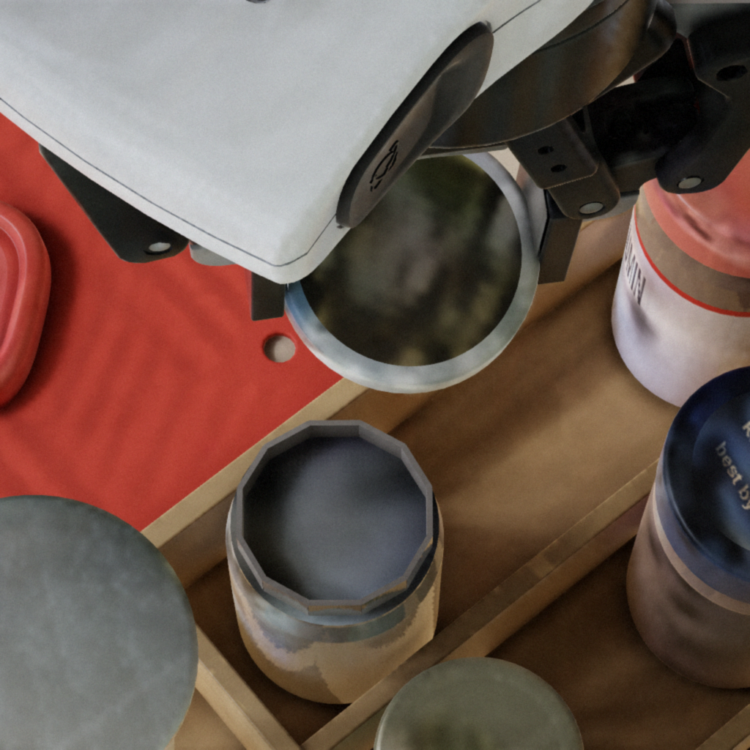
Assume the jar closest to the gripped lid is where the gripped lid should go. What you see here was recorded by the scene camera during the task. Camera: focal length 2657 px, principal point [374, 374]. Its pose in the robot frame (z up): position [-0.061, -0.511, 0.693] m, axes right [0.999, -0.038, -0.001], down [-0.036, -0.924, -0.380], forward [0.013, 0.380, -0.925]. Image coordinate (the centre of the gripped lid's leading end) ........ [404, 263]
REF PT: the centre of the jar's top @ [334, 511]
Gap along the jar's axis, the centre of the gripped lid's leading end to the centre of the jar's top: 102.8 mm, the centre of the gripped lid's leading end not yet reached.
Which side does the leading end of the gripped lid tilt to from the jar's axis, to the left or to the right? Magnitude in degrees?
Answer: 3° left

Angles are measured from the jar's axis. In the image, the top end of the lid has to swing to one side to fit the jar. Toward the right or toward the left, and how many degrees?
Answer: Toward the left, 3°

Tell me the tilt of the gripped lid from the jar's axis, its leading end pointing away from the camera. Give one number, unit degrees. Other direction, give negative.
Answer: 14

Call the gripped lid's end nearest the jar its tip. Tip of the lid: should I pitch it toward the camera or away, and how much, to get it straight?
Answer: Toward, 14°

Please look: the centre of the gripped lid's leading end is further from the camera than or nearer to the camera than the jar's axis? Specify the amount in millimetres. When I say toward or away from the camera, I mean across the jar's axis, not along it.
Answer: 18 mm further

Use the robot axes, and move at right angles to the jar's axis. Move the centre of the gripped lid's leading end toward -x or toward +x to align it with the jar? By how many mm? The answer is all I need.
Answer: 17 mm -x

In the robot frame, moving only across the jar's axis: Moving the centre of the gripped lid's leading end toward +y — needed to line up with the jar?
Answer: No

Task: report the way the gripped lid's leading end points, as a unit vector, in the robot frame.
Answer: [-0.04, 0.24, -0.97]

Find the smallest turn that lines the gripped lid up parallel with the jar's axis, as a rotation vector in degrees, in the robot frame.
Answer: [-14, -2, 0]

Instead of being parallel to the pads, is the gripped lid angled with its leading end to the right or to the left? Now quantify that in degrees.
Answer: 1° right
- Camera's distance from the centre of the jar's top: 64.2 cm
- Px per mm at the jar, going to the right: 4.1
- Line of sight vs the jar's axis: 19°
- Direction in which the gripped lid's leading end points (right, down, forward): [-0.05, 0.15, 0.99]
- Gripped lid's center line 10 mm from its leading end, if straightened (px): [405, 243]
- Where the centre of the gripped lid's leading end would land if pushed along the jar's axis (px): [401, 440]
